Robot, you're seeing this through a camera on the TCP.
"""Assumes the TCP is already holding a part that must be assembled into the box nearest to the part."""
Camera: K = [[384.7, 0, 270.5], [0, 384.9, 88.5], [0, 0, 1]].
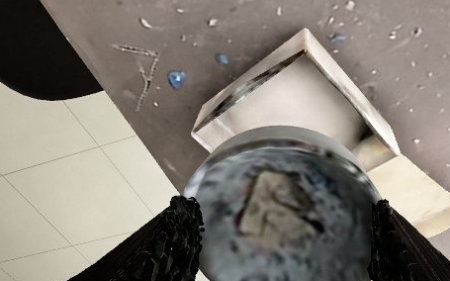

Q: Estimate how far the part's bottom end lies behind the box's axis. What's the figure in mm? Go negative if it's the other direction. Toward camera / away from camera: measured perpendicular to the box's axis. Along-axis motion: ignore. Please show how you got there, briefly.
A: Leading end at (282, 203), box at (295, 145)
Gap along the axis ≈ 29.0 mm
Pushed straight in, it lands at (286, 136)
Its miss has a component of 8.4 px toward the viewer
Scale that way ≈ 2.25 px/mm
Offset = 8.4 / 2.25 = 3.7 mm
So: -3.7
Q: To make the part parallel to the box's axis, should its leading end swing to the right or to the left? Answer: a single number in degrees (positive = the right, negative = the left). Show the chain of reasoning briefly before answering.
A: Leading end at (282, 203)
10 mm back along its center line: (281, 226)
If it were straight, that would be at (281, 233)
The difference has a component of 0.1 px to the right
At about 3.93 px/mm, that's 0.1 / 3.93 = 0.0 mm
Its tail end leans asin(0.0 / 10) = 0° that way
So: 0
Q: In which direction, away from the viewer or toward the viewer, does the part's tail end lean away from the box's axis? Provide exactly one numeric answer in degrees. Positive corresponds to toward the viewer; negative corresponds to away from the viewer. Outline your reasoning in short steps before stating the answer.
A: Leading end at (282, 203)
10 mm back along its center line: (281, 226)
If it were straight, that would be at (281, 233)
The difference has a component of 6.1 px toward the viewer
At about 2.56 px/mm, that's 6.1 / 2.56 = 2.4 mm
Its tail end leans asin(2.4 / 10) = 14° that way, so its leading end points away from the viewer
So: 14
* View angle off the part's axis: 35°
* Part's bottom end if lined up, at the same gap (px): (293, 212)
